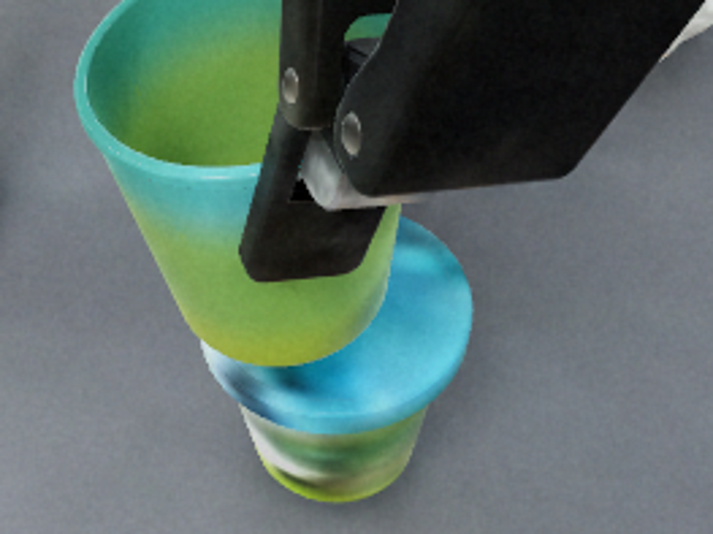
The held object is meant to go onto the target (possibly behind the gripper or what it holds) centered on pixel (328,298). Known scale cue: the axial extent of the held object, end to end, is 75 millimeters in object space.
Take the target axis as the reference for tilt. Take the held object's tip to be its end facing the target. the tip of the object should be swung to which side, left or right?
left
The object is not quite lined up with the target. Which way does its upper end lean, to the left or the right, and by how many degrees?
To the left, 2°
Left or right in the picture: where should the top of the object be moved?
Right
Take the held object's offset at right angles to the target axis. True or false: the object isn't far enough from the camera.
True
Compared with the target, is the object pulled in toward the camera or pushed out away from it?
Pulled in
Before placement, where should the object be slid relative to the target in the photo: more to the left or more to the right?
It should be slid more to the right.
